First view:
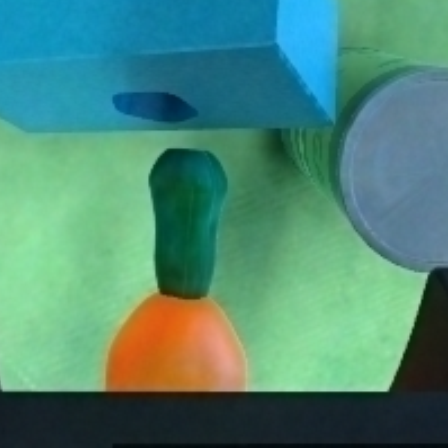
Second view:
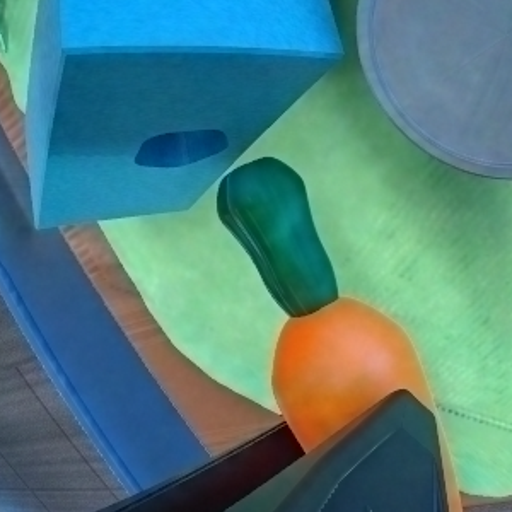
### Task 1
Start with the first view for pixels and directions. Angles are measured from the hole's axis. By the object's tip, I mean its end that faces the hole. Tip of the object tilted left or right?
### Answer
Left

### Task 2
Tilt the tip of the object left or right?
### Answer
Right

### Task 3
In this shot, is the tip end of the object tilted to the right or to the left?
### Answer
It's tilted to the left.

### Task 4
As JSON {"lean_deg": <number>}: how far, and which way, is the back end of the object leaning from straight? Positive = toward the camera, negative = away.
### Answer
{"lean_deg": -15}

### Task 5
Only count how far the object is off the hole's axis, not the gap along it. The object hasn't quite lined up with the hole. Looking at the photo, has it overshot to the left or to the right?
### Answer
It has overshot to the right.

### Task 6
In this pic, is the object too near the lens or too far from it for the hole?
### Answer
Too far

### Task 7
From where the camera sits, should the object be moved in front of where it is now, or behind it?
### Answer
in front
